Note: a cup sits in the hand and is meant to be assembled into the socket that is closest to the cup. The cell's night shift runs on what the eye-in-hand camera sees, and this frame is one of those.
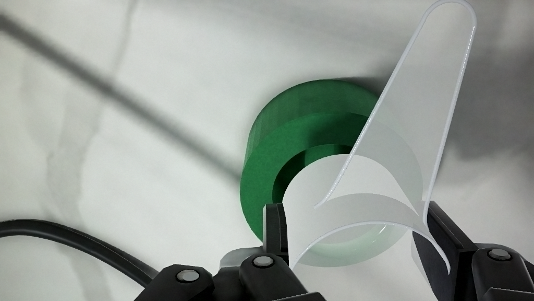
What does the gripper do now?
Tilt the cup's rear end 4 deg left, pivoting on its leading end. Shift the cup 3.2 mm left and 4.3 mm away from the camera. Then push it straight in.
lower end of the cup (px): (340, 204)
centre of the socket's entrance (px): (330, 196)
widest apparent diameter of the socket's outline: 117 px
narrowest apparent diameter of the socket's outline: 99 px
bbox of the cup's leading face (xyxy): [282, 152, 397, 251]
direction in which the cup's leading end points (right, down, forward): [-0.03, -0.42, 0.91]
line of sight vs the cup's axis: 33 deg
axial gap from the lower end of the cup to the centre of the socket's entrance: 13.2 mm
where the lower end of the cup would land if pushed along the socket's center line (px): (337, 186)
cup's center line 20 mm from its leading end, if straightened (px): (345, 237)
